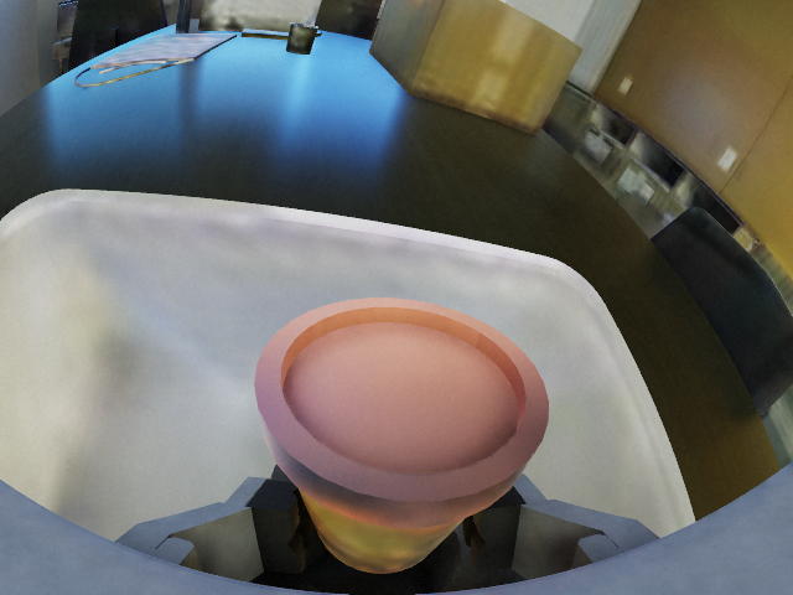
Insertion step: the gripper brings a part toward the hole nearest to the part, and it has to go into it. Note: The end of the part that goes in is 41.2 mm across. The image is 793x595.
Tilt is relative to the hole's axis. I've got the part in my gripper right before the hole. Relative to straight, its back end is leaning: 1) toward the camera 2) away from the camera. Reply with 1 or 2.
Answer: 1
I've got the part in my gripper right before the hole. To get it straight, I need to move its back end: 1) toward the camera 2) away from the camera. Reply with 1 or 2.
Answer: 2
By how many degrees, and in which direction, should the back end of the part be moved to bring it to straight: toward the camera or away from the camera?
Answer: 18°, away from the camera
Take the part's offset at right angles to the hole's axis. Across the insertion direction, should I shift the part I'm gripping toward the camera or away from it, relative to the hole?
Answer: I should shift it toward the camera.
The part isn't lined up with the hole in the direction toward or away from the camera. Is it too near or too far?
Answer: Too far
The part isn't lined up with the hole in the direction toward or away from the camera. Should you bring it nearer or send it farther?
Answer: Nearer
